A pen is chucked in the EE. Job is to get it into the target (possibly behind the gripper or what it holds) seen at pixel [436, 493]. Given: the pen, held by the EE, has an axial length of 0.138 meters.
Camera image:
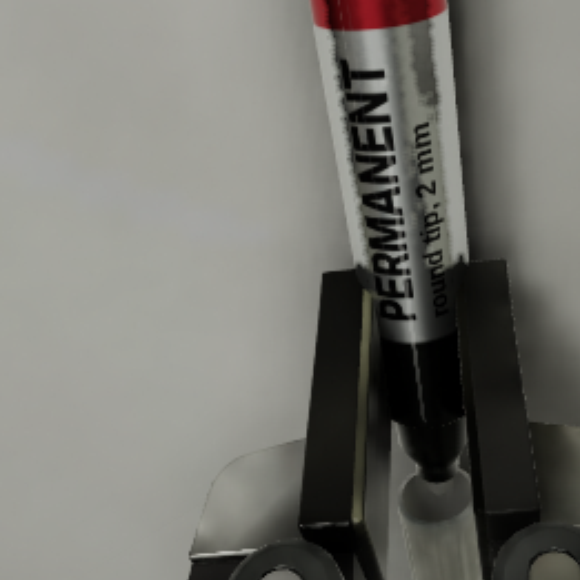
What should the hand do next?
It's lined up and straight, so guide it straight in.
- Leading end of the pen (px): [441, 494]
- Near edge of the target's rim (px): [441, 521]
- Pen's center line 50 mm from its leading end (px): [407, 224]
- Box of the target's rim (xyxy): [402, 467, 471, 521]
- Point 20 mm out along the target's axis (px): [422, 400]
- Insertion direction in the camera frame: [0.11, 0.85, 0.52]
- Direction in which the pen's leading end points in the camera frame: [0.10, 0.85, 0.52]

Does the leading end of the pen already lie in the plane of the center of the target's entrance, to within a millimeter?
Yes
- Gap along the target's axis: 0.1 mm
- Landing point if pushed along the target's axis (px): [441, 494]
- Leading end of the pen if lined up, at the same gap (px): [436, 493]
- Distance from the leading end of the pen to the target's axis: 0.8 mm
